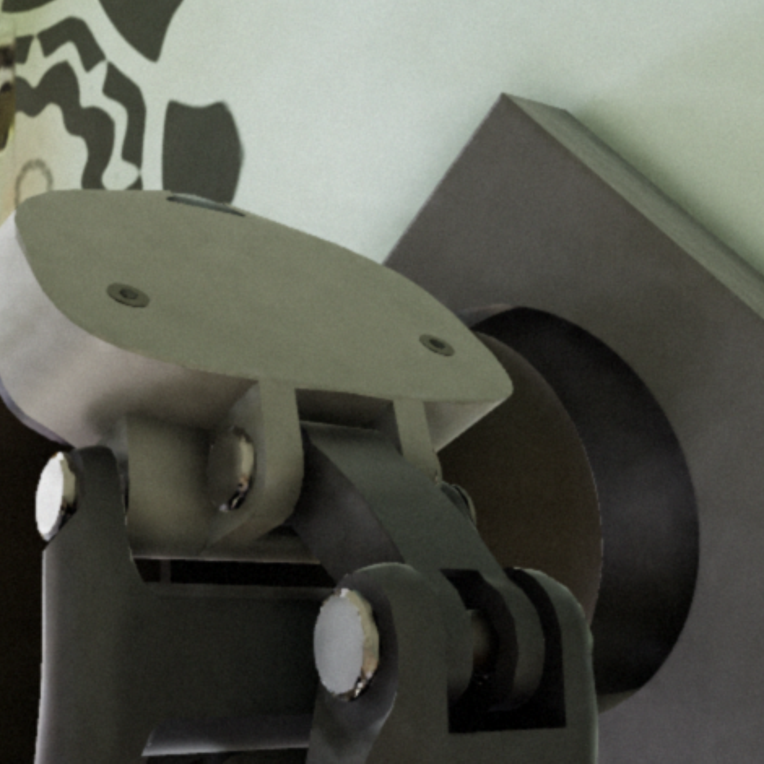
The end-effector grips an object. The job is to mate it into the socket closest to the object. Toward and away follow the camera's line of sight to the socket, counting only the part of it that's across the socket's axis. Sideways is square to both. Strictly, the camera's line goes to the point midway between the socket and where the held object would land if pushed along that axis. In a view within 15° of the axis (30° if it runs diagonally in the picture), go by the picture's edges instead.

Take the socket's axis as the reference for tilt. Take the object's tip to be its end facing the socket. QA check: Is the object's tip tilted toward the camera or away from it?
The tip is tilted 9.9° toward the camera.
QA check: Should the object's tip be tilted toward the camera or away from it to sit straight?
The tip should be tilted 9.9° away from the camera.
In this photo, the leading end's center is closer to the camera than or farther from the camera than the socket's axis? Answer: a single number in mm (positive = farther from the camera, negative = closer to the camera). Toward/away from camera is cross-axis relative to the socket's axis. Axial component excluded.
5.8
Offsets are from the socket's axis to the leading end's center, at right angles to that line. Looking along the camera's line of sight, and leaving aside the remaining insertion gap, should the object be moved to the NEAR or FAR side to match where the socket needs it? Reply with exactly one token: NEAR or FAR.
NEAR
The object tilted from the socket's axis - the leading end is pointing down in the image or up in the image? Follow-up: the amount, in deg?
Down, 5.7°
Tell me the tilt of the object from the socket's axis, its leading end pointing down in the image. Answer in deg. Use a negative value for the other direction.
5.7
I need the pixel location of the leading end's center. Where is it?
(457, 514)
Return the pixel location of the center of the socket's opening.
(503, 506)
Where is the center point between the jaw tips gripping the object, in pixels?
(63, 405)
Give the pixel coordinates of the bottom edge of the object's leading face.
(499, 716)
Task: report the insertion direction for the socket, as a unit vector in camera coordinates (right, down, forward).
[0.64, 0.11, 0.76]
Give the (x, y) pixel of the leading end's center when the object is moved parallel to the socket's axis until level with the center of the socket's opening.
(475, 509)
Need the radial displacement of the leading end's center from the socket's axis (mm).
5.9 mm
